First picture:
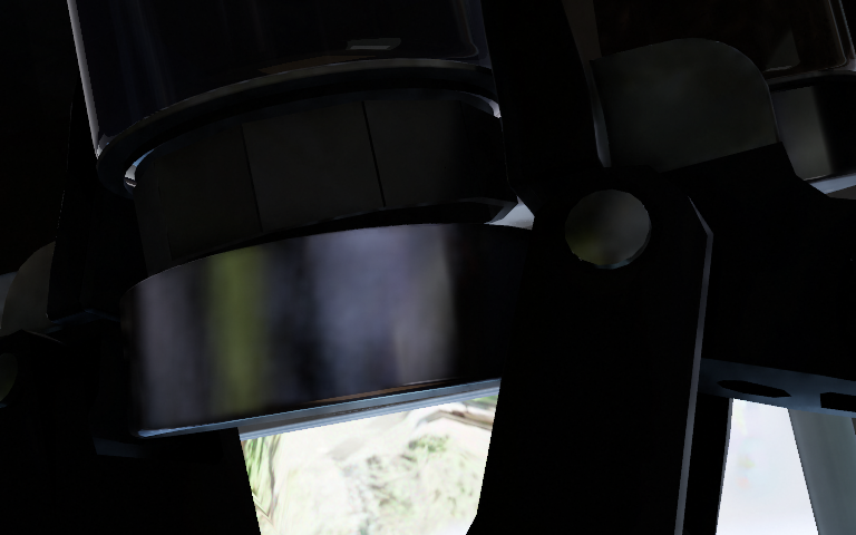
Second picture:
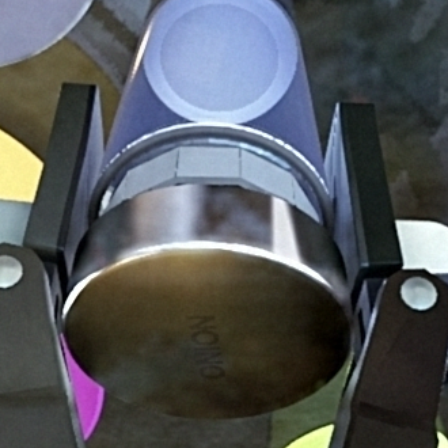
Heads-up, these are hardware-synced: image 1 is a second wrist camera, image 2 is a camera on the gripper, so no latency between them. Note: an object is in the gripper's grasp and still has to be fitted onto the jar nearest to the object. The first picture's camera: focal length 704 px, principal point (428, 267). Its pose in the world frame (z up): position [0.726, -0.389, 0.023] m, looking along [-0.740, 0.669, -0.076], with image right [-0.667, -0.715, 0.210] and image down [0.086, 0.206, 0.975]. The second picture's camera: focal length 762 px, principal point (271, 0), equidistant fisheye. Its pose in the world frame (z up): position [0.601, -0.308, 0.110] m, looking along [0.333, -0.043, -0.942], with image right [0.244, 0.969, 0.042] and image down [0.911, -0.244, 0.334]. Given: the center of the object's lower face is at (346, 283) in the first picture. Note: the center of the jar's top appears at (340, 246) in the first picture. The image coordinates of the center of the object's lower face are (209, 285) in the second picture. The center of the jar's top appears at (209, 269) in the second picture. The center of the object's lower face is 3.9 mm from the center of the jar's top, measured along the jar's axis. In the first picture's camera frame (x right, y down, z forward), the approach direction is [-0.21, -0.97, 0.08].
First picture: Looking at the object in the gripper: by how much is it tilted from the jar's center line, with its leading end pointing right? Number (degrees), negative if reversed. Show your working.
Leading end at (346, 283)
10 mm back along its center line: (359, 380)
If it were straight, that would be at (366, 378)
The difference has a component of 6.6 px left
At about 9.89 px/mm, that's 6.6 / 9.89 = 0.7 mm
Its back end leans asin(0.7 / 10) = 4° that way, so its leading end points right
Final answer: 4

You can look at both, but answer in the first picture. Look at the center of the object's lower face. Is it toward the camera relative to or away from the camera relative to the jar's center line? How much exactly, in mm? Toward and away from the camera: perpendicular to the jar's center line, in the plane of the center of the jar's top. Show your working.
The first picture: leading end at (346, 283), jar at (340, 246)
The second picture: leading end at (209, 285), jar at (209, 269)
Let g be the gap along the axis, d the offset away from the first picture's camera, and s the offset to the right in the first picture
s ≈ -0.1 mm
In the first picture it looks 3.9 mm out along the axis: 0.99 g + 0.13 d = 3.9
In the second picture it looks 2.5 mm out along the axis: 0.64 g - 0.66 d - 0.39 s = 2.5
Solving: g = 3.9 mm, d = 0.1 mm
Final answer: away, 0.1 mm

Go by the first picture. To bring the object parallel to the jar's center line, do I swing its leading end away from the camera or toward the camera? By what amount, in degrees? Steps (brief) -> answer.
If it were straight, the object would be seen about 86° from end-on
It's seen about 79° from end-on
Its back end leans 86 - 79 = 7° toward the camera, so its leading end points away from the camera
Final answer: toward, 7 degrees
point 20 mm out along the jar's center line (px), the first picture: (379, 437)
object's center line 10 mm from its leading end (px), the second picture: (207, 333)
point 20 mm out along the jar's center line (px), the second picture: (205, 357)
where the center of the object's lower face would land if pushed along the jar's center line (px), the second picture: (209, 269)
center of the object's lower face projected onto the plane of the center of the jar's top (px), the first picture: (339, 247)
